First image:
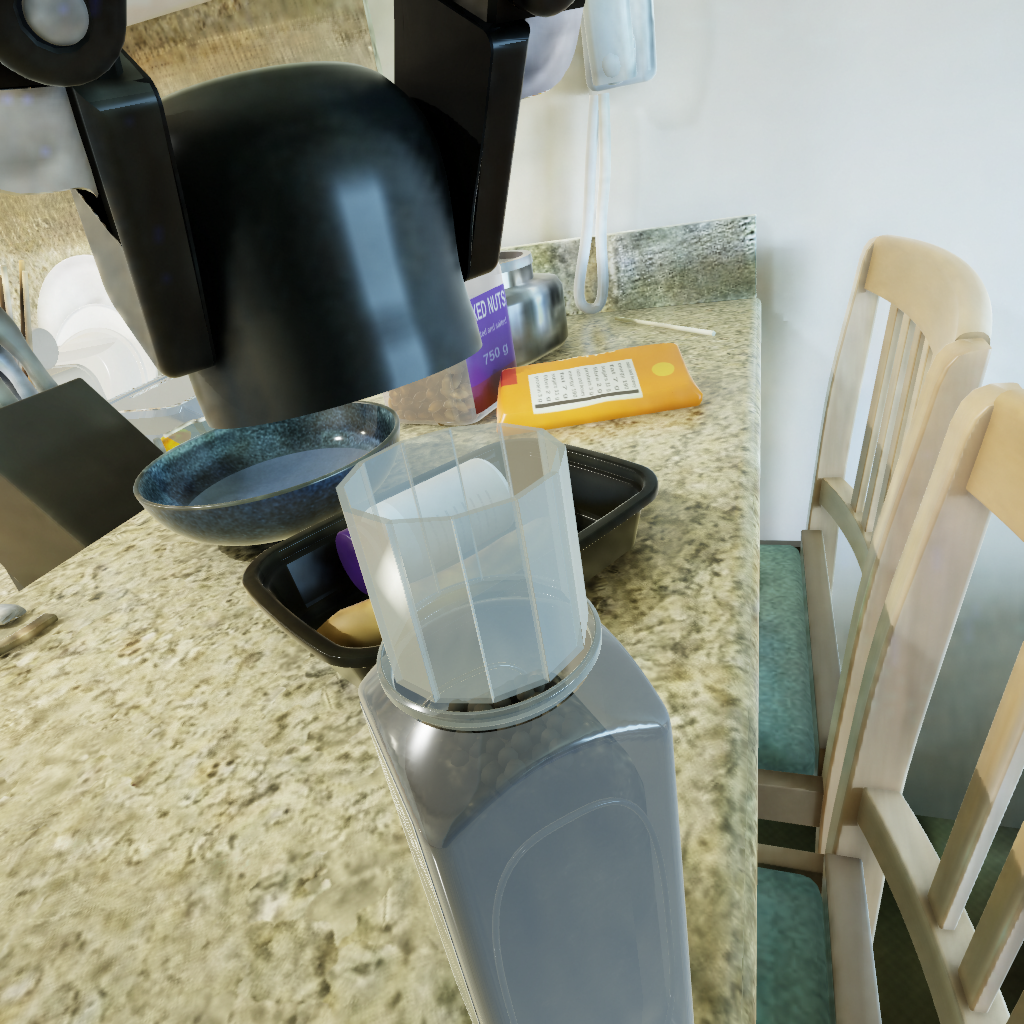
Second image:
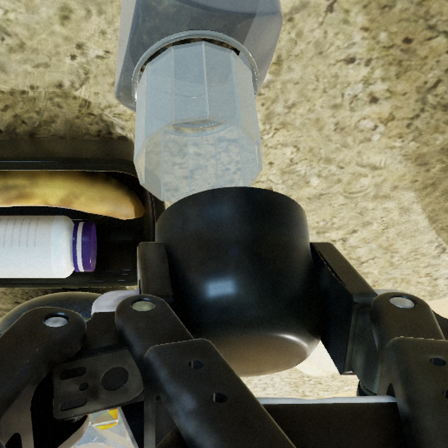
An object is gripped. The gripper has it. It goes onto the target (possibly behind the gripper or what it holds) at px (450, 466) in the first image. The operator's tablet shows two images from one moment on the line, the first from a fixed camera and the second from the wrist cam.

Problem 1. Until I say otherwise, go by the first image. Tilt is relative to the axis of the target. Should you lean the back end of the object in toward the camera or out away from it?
toward
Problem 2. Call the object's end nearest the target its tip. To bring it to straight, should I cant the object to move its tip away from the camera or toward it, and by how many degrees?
Tip away from the camera, 6°
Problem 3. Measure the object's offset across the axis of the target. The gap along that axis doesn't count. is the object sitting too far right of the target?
no
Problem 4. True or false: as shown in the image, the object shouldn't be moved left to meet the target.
True
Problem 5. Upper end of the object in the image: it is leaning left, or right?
left
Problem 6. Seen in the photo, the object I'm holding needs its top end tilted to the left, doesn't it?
No
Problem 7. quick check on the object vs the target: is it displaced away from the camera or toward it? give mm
away from the camera, 4.7 mm
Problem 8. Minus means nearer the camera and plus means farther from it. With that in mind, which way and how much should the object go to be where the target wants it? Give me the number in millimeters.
-4.7 mm
